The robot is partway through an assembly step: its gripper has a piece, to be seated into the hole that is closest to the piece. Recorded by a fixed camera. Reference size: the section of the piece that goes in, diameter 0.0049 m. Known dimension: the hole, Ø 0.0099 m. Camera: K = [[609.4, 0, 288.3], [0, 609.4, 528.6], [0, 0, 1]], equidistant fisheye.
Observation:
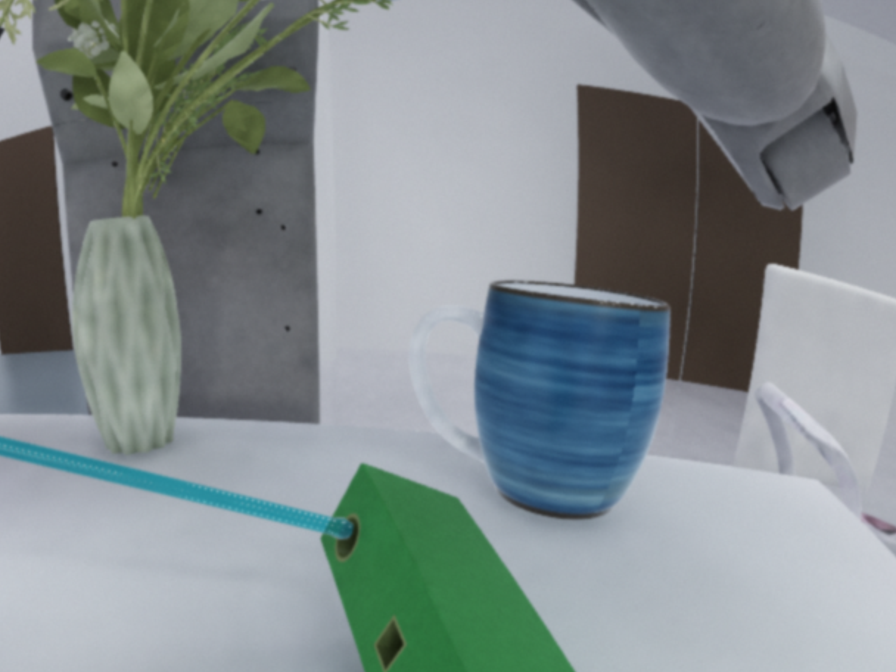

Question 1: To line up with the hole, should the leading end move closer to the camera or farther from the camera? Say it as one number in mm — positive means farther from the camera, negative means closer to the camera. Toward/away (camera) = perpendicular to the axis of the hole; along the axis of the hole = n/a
+2.7

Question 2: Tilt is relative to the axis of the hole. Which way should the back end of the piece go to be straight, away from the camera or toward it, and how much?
Toward the camera, 2 degrees.

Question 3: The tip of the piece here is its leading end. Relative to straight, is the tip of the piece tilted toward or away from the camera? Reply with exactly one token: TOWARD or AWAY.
TOWARD

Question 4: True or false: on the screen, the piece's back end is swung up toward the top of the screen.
False

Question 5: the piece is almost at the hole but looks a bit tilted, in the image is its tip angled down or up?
its tip is angled up.

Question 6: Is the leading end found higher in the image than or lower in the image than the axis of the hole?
Higher

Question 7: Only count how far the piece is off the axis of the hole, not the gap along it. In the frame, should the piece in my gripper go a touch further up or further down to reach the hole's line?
down
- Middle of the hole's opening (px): (347, 537)
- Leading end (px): (351, 530)
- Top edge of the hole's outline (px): (353, 517)
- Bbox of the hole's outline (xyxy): [337, 517, 358, 557]
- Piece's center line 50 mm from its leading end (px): (137, 478)
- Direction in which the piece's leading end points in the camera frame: [0.92, 0.22, 0.31]
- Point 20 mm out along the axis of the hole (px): (269, 514)

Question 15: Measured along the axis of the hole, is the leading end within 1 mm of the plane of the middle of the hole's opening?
Yes
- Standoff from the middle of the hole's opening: 0.8 mm
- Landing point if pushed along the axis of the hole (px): (354, 531)
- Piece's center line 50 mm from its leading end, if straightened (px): (140, 467)
